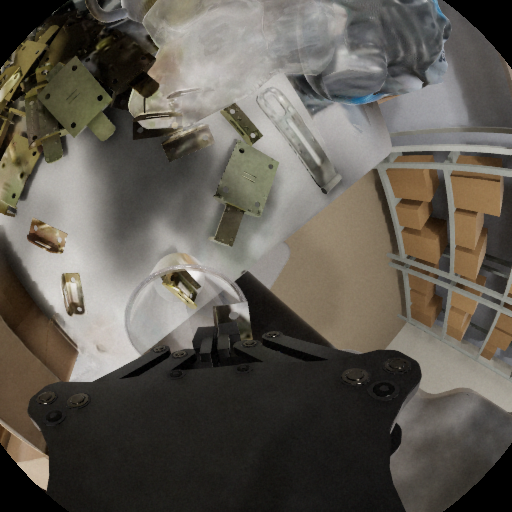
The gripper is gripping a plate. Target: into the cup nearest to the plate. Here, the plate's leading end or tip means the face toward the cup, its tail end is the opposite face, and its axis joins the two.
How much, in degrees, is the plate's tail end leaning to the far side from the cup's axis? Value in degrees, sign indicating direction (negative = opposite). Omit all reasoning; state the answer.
-12

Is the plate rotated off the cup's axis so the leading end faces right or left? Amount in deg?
12 degrees right

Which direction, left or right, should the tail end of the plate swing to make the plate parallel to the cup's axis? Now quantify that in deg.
12 degrees right

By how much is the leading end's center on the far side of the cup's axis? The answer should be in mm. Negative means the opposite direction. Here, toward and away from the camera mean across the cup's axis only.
7

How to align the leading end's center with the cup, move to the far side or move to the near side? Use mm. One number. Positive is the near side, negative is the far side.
7
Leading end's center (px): (236, 339)
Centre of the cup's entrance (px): (188, 327)
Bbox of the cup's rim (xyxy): [128, 270, 245, 370]
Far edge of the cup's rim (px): (207, 366)
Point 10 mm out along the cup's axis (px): (191, 337)
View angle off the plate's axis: 29 degrees
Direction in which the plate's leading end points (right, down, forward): [-0.15, -0.12, 0.98]
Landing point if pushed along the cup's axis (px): (227, 323)
